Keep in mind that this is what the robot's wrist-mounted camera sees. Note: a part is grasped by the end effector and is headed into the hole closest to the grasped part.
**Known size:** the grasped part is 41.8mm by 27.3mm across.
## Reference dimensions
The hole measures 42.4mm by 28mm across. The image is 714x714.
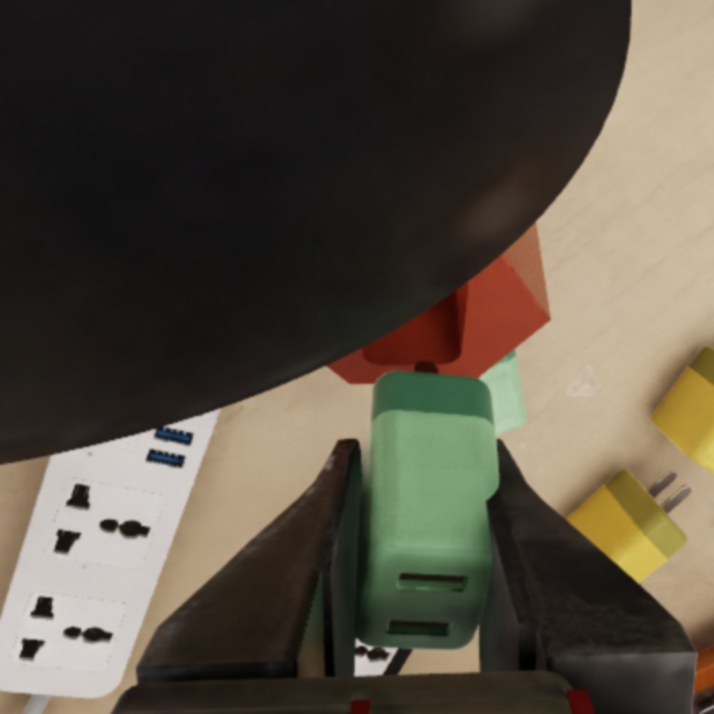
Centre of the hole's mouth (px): x=412, y=323
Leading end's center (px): x=422, y=380
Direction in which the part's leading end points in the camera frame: [-0.04, -0.65, 0.76]
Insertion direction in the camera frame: [-0.05, -0.81, 0.58]
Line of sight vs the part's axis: 46°
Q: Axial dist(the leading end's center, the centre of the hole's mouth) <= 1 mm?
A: No
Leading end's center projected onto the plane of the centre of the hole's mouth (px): x=420, y=330
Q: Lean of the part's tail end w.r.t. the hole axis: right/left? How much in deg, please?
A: Left, 1°
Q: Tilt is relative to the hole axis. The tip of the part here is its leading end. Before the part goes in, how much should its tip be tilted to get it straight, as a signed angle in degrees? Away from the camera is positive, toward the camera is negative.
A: -14°
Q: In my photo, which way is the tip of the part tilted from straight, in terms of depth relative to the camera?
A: Away from the camera
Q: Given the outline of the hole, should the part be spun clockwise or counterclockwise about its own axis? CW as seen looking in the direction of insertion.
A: Counterclockwise
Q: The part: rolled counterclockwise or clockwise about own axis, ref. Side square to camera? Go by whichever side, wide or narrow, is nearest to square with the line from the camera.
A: Clockwise
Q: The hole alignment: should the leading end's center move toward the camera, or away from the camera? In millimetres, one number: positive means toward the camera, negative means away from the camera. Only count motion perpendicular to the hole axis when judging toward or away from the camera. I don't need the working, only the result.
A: 3.7
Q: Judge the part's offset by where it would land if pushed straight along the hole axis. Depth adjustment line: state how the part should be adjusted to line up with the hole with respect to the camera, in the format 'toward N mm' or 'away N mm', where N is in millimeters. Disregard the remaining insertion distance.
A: toward 3.7 mm
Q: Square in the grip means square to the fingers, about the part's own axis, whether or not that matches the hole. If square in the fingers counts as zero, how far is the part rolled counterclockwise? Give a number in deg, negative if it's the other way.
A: -9
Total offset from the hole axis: 4.3 mm
